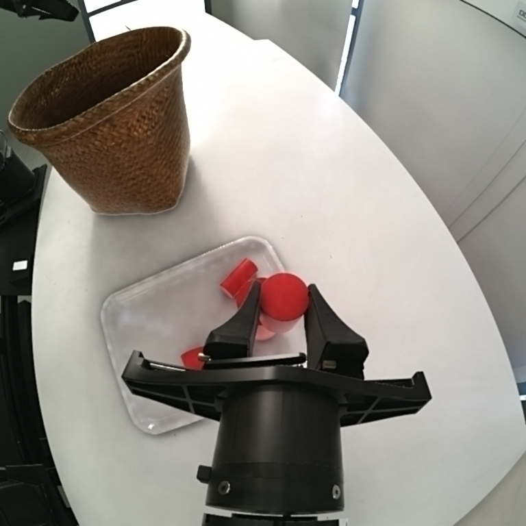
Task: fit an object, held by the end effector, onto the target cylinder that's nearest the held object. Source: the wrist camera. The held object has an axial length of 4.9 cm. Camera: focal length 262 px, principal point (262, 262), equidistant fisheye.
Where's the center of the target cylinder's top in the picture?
(261, 300)
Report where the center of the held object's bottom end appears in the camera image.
(279, 313)
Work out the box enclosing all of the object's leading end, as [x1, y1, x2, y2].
[258, 294, 299, 333]
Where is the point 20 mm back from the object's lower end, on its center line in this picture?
(281, 307)
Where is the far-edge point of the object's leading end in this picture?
(282, 294)
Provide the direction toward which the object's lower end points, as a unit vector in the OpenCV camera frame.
[-0.02, 0.42, 0.91]
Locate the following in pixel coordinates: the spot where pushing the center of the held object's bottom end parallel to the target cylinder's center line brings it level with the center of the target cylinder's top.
(278, 314)
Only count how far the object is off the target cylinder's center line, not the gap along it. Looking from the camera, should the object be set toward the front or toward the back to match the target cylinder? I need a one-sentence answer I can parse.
It should be set toward the back.
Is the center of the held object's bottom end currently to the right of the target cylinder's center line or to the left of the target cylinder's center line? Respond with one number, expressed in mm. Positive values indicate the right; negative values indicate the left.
16.8
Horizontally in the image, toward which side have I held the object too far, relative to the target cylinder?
The right.
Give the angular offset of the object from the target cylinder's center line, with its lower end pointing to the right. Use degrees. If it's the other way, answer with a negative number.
0.1
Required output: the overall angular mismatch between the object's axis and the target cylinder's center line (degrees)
0.2
